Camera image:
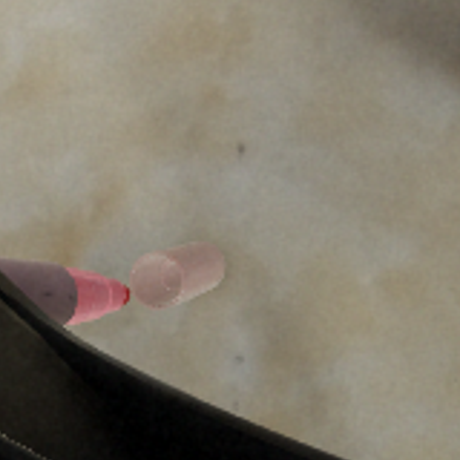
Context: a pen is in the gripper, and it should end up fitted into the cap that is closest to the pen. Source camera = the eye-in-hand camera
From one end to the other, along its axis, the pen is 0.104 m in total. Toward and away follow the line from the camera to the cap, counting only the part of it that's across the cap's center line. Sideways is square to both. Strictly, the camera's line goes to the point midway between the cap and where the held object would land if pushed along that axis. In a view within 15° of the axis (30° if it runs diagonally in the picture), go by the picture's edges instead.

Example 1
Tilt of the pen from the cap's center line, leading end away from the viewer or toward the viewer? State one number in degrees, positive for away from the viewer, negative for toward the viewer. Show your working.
Leading end at [125, 294]
30 mm back along its center line: [34, 297]
If it were straight, that would be at [60, 316]
The difference has a component of 20.7 px away from the viewer
At about 6.1 px/mm, that's 20.7 / 6.1 = 3.4 mm
Its back end leans asin(3.4 / 30) = 7° that way, so its leading end points toward the viewer
Final answer: -7
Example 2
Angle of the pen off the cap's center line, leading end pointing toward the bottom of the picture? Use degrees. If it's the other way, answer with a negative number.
+7
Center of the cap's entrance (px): [156, 281]
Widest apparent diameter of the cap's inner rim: 51 px
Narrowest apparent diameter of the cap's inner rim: 49 px
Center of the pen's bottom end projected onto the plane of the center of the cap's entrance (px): [160, 282]
